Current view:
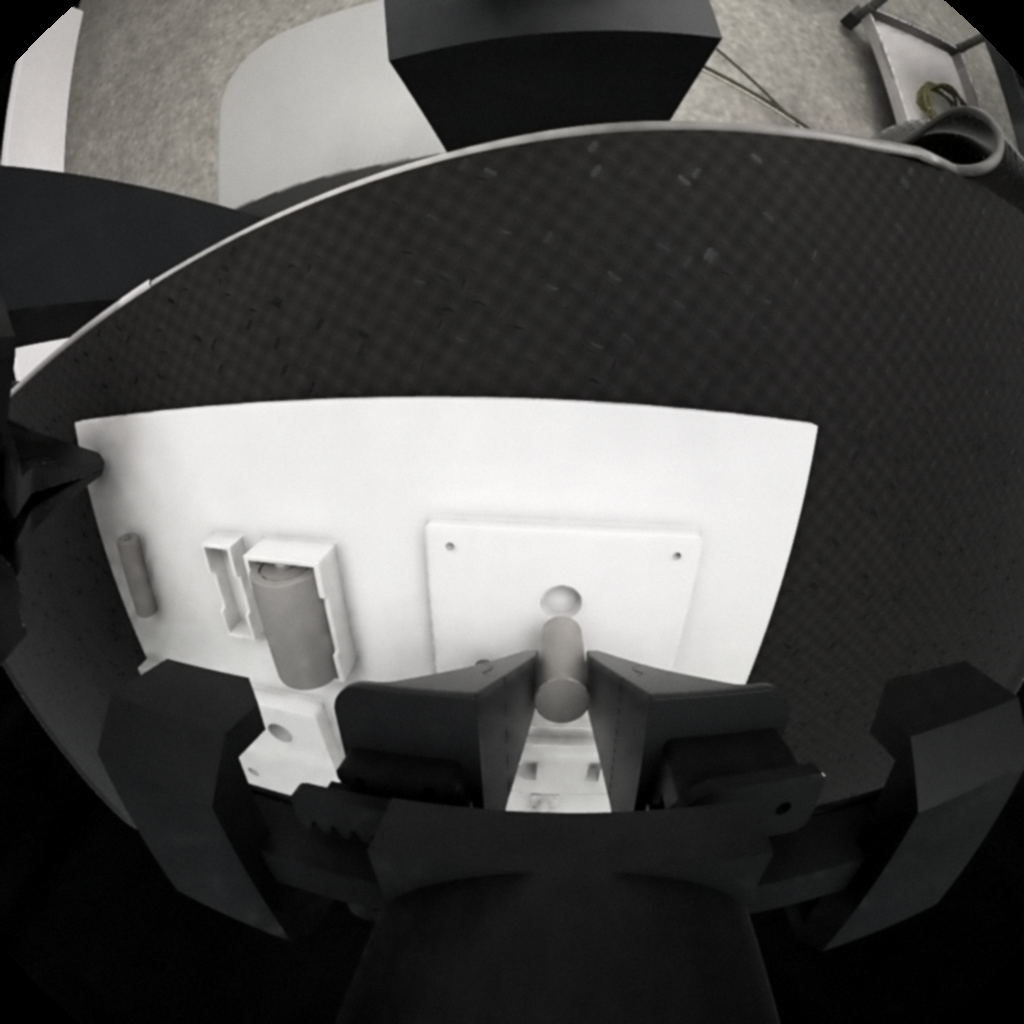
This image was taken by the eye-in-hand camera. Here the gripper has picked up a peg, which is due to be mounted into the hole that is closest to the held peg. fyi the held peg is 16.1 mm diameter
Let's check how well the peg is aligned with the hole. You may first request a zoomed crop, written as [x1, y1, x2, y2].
[410, 540, 670, 800]
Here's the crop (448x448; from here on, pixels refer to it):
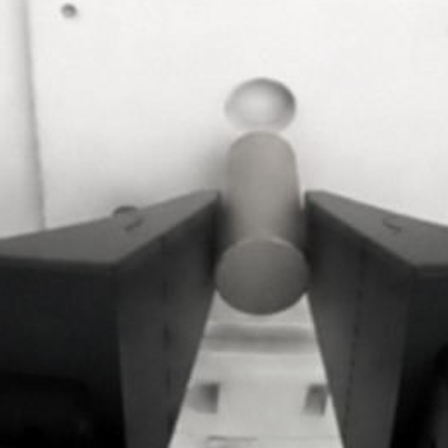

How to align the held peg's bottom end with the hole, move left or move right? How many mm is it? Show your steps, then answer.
Leading end at (260, 163), hole at (260, 109)
Gap along the axis ≈ 17.1 mm
Pushed straight in, it lands at (259, 120)
Its miss has a component of 1.4 px left
Scale that way ≈ 4.15 px/mm
Offset = 1.4 / 4.15 = 0.3 mm
Final answer: Right, 0.3 mm

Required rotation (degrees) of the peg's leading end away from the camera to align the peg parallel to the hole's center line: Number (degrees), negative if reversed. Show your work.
Leading end at (260, 163)
30 mm back along its center line: (261, 225)
If it were straight, that would be at (262, 255)
The difference has a component of 26.7 px toward the camera
At about 3.75 px/mm, that's 26.7 / 3.75 = 7.1 mm
Its back end leans asin(7.1 / 30) = 14° that way, so its leading end points away from the camera
Final answer: -14

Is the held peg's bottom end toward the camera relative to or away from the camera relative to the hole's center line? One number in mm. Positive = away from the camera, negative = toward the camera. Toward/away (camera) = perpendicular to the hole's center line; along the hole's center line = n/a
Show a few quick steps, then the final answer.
Leading end at (260, 163), hole at (260, 109)
Gap along the axis ≈ 17.1 mm
Pushed straight in, it lands at (259, 120)
Its miss has a component of 11.4 px away from the camera
Scale that way ≈ 3.42 px/mm
Offset = 11.4 / 3.42 = 3.3 mm
Final answer: +3.3
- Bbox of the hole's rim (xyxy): [224, 78, 295, 137]
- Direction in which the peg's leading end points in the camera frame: [0.09, -0.15, 0.98]
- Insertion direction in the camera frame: [0.07, -0.38, 0.92]
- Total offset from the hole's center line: 3.3 mm
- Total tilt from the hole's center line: 14 degrees
